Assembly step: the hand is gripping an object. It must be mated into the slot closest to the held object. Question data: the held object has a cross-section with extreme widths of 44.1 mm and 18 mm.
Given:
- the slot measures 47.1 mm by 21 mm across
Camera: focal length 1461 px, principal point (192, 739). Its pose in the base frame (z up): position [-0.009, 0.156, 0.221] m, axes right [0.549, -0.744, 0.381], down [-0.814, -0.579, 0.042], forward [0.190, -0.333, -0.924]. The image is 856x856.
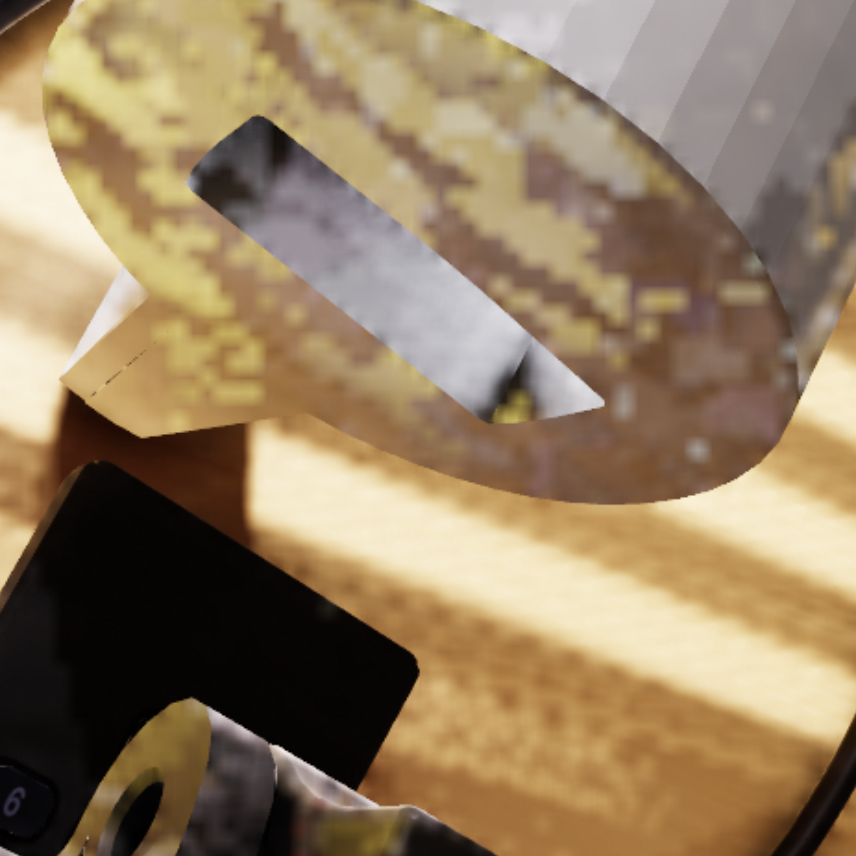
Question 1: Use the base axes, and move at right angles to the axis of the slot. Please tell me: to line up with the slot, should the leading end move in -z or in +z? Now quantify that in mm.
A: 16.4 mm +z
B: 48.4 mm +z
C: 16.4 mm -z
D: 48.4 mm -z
A
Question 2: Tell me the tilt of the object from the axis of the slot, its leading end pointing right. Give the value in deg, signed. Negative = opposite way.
1
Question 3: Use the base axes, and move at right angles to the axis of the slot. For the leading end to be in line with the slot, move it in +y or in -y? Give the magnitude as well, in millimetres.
+y, 5.4 mm
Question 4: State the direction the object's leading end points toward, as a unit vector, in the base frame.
[0.99, 0.12, 0.09]
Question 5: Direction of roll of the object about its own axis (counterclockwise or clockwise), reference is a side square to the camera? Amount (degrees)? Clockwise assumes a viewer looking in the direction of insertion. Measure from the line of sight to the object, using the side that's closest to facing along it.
Clockwise, 15°
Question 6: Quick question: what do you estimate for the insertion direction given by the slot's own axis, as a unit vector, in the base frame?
[0.99, 0.11, 0.00]
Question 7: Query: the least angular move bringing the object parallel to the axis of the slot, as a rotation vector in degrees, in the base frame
[-1, 5, -1]
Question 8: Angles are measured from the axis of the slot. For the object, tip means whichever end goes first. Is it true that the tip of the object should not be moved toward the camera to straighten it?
Yes
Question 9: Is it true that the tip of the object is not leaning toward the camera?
No
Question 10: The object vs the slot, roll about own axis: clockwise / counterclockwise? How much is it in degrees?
Counterclockwise, 6°
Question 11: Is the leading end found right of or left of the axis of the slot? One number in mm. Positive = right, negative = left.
-0.3
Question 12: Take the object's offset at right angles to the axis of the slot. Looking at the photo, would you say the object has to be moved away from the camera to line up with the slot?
No
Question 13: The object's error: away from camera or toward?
Away from the camera.
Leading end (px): (244, 562)
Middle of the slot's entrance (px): (393, 289)
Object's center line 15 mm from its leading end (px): (180, 678)
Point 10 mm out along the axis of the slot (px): (350, 370)
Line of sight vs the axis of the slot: 63°
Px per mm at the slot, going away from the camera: 4.7
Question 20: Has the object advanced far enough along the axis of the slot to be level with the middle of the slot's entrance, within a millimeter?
No
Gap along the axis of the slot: 28.3 mm
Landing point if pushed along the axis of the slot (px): (356, 351)
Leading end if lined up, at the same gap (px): (269, 522)
